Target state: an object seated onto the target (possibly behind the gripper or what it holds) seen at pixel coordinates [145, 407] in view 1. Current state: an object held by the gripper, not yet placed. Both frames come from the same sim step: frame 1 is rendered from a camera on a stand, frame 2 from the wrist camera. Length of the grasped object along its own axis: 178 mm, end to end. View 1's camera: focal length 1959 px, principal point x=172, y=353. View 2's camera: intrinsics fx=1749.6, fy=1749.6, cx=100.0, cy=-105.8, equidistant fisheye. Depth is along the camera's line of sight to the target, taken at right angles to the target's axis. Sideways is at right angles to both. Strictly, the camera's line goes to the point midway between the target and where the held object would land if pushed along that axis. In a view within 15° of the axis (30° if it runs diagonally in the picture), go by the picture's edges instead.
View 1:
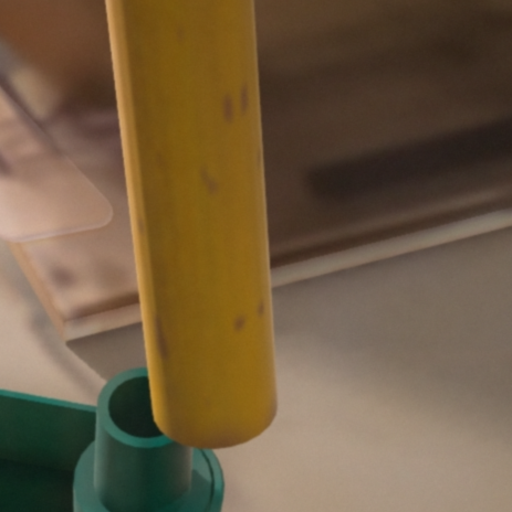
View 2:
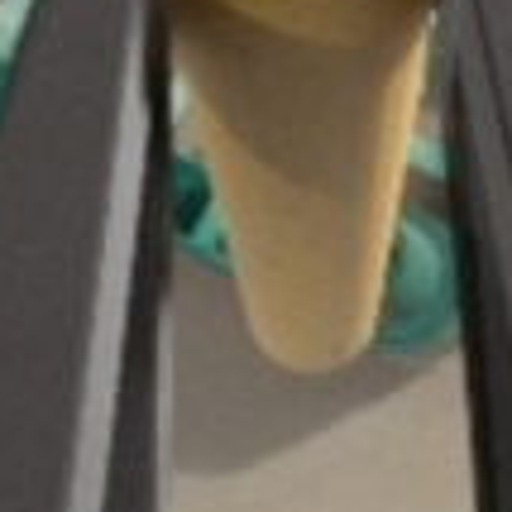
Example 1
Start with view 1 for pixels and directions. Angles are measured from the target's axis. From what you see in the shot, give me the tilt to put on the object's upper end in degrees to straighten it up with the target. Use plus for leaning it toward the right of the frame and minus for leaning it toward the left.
7°
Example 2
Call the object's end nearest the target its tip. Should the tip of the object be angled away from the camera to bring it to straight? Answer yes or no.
yes
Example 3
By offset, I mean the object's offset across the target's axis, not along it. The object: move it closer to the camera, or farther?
Farther
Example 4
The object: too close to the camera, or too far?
Too close
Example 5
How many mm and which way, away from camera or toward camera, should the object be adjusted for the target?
2.4 mm away from the camera.
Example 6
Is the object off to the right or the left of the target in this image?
The right
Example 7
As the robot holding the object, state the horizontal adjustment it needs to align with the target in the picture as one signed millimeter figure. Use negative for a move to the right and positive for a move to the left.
+10.9 mm
